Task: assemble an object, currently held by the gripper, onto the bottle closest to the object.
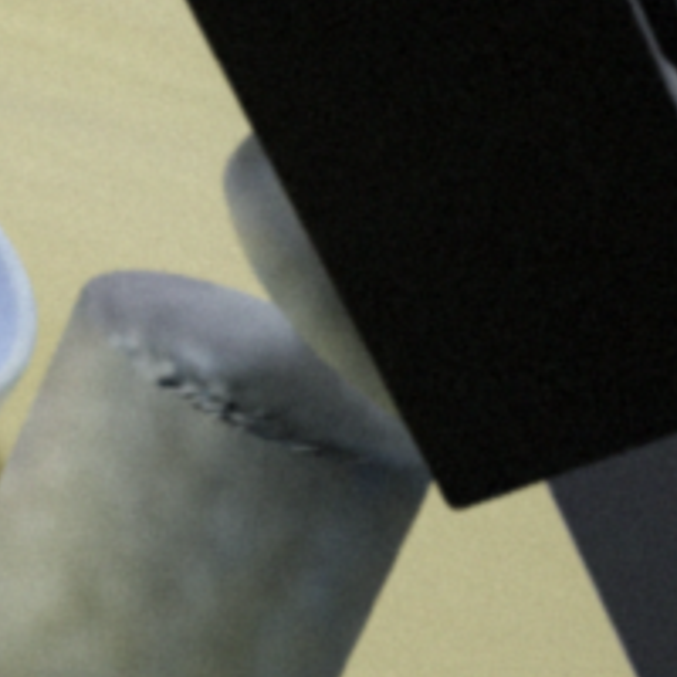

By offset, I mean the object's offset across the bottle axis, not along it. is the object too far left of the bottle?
no
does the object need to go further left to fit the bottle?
yes
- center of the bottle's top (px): (263, 368)
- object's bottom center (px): (377, 307)
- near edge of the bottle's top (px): (233, 430)
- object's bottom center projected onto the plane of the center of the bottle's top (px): (343, 381)
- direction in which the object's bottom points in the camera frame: [-0.58, 0.66, 0.48]
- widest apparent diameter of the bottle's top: 399 px
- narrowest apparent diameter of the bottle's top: 132 px
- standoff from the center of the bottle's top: 5.9 mm
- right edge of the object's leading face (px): (536, 444)
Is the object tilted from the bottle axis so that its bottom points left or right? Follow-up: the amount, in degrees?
18.4° left
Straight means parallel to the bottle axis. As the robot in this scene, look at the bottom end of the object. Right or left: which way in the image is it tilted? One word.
left
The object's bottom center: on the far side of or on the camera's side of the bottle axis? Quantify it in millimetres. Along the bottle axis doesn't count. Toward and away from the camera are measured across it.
4.2 mm to the far side
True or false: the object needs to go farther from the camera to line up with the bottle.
False
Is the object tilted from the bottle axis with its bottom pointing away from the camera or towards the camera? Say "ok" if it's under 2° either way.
away
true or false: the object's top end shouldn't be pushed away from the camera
false
